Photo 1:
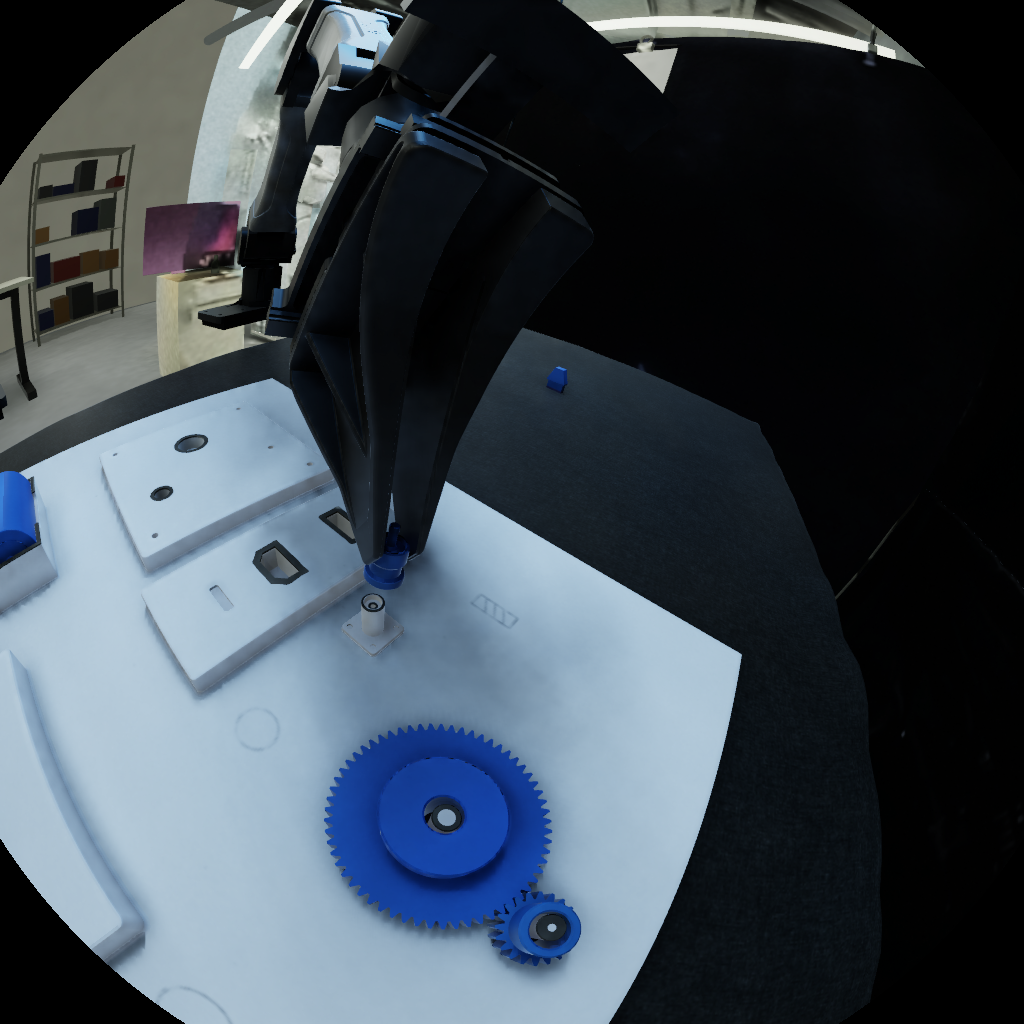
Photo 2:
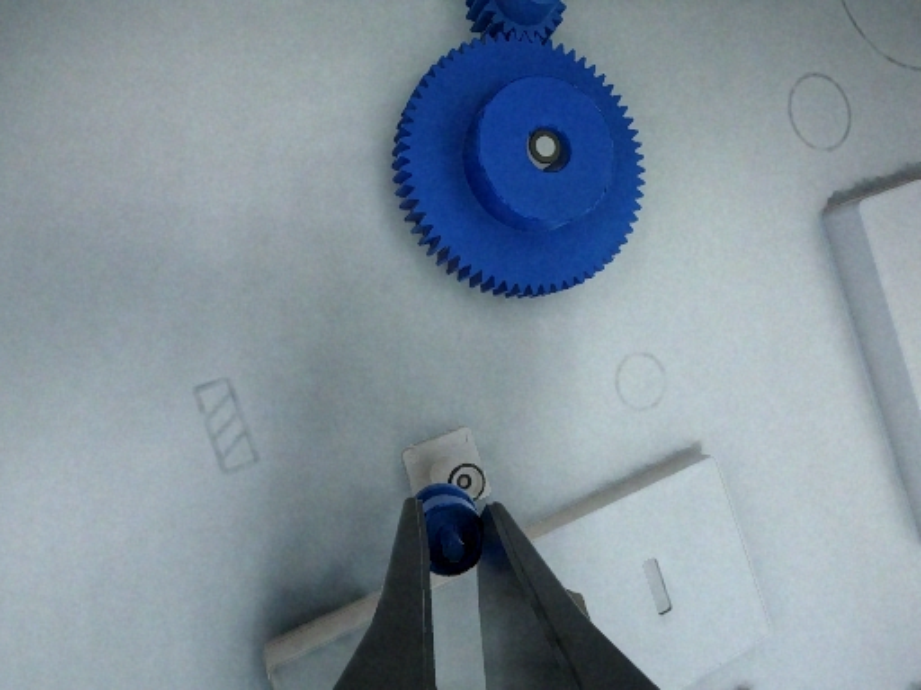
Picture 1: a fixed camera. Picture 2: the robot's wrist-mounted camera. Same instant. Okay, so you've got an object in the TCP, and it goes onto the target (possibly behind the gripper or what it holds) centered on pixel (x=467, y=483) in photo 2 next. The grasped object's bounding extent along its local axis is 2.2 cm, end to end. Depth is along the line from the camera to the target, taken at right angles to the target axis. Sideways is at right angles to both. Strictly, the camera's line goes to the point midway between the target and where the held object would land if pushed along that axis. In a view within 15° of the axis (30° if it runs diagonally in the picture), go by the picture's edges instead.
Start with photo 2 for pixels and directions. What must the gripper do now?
Swing the object's back end 8° up in the image and 7° away from the camera, pivoting on its leading end. Move the object 8.8 mm up in the image and 2.5 mm away from the camera. Then push it straight on.

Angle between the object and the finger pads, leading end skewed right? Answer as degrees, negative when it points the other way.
0
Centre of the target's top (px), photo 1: (373, 601)
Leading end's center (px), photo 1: (383, 576)
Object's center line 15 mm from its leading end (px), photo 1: (391, 542)
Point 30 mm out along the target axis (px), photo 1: (375, 536)
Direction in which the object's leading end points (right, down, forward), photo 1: [-0.34, 0.84, 0.43]
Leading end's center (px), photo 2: (441, 518)
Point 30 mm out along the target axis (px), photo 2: (522, 509)
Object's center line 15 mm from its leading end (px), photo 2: (449, 539)
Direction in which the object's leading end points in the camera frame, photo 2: [-0.13, 0.00, 0.99]
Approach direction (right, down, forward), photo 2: [-0.30, 0.05, 0.95]
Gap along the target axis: 3.8 mm
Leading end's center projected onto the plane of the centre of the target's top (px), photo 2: (436, 514)
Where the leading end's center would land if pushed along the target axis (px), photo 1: (383, 584)

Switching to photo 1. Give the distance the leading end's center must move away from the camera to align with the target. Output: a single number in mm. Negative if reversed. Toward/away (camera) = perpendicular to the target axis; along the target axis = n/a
-8.6
